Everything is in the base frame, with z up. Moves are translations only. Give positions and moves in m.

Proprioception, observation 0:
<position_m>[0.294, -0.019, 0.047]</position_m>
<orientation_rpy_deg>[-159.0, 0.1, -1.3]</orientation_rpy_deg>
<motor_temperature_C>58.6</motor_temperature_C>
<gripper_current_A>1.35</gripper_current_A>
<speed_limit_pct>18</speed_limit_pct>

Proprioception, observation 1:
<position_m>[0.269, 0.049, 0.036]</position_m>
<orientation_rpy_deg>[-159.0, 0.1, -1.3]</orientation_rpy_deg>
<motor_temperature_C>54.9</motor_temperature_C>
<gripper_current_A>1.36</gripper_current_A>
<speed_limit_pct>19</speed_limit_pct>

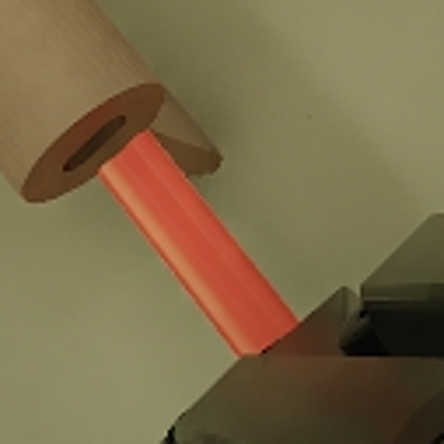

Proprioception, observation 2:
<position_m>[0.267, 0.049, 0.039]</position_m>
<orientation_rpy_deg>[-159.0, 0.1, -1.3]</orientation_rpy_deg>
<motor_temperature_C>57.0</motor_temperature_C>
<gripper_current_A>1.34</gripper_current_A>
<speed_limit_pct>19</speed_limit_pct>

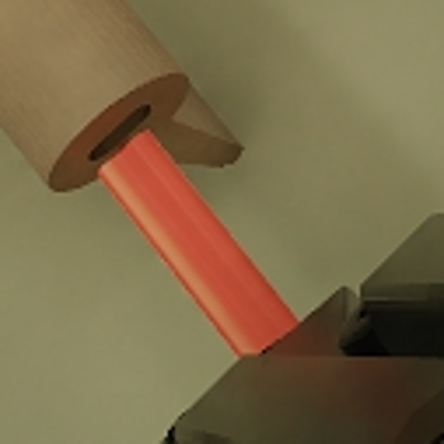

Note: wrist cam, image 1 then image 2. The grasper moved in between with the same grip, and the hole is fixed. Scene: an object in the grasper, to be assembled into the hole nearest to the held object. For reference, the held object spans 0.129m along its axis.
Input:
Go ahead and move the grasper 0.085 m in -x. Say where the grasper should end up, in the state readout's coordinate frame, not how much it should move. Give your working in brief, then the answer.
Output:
Now at [0.267, 0.049, 0.039]
Move by [-0.085, 0.000, 0.000]
x: 0.267 - 0.085 = 0.182
y: 0.049 + 0.000 = 0.049
z: 0.039 + 0.000 = 0.039
So: [0.182, 0.049, 0.039]
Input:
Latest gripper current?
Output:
1.34 A
